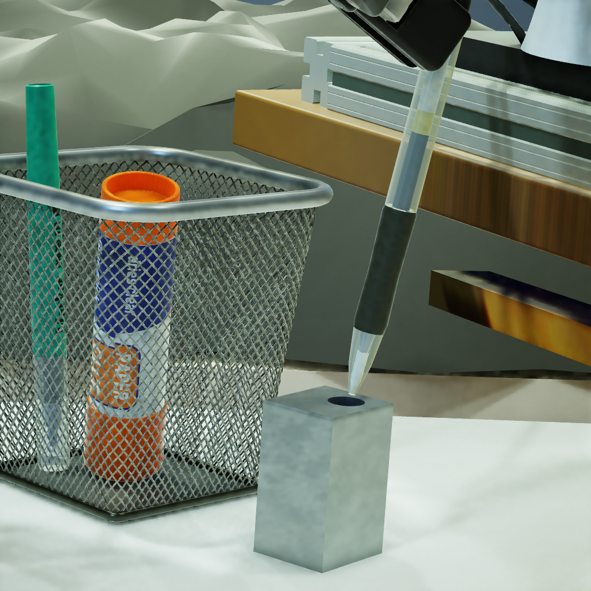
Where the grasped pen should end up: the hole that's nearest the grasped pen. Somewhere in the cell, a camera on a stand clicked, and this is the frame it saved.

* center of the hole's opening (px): [346, 401]
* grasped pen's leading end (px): [351, 394]
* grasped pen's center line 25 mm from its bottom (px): [371, 319]
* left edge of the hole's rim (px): [327, 399]
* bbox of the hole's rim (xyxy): [327, 396, 365, 406]
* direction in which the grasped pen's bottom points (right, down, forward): [-0.24, 0.95, 0.20]
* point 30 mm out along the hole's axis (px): [353, 308]
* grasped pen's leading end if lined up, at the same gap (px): [346, 395]
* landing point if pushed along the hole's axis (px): [351, 400]
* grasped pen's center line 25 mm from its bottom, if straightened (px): [357, 317]

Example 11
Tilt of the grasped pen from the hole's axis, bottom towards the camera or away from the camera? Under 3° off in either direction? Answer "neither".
neither

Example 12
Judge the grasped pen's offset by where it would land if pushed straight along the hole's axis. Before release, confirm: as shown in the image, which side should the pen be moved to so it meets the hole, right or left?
Left

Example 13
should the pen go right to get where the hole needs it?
no
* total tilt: 10.2°
